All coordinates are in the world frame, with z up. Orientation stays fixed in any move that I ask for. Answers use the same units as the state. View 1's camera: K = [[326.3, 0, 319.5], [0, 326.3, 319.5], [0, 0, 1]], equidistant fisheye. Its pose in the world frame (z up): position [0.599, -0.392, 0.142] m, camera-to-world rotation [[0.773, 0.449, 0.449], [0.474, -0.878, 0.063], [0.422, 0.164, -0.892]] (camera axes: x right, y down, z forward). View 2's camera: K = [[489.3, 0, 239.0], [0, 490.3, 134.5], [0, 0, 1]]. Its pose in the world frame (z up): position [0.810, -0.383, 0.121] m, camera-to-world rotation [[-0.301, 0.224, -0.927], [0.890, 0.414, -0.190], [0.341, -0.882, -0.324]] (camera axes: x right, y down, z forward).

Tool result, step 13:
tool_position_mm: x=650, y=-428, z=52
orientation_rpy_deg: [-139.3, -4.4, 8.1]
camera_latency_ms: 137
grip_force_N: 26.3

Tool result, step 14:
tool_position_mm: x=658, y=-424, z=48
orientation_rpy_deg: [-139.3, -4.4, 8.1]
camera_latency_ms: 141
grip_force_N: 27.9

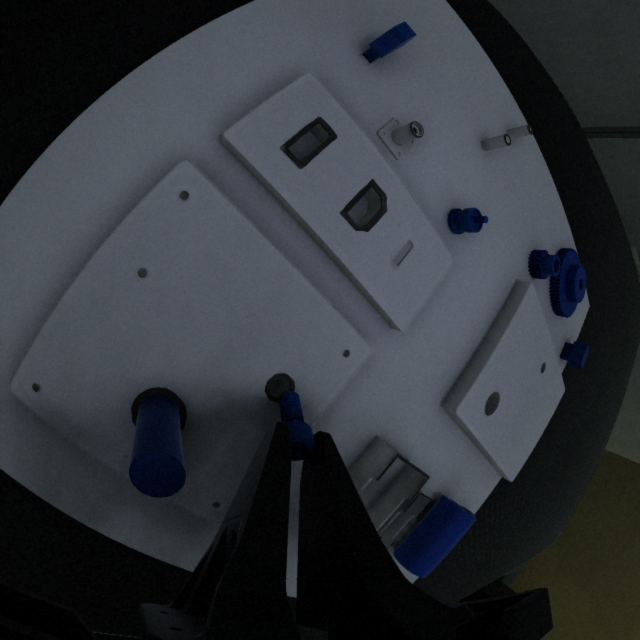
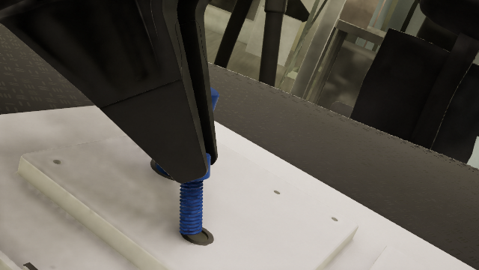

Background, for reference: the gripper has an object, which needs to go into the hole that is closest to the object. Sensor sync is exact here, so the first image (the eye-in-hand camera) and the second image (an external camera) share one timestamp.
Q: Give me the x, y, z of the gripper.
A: x=658, y=-424, z=48
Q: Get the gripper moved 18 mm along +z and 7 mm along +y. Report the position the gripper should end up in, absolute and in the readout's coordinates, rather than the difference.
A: x=658, y=-417, z=66
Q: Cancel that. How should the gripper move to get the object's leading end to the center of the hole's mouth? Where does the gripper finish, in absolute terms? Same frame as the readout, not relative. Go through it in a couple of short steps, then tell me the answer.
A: Now at x=658, y=-424, z=48
Move by x=-4, y=2, z=-3
x: 658 - 4 = 654
y: -424 + 2 = -422
z: 48 - 3 = 45
Answer: x=654, y=-422, z=45
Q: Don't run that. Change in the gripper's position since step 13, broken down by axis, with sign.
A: x=8, y=4, z=-4
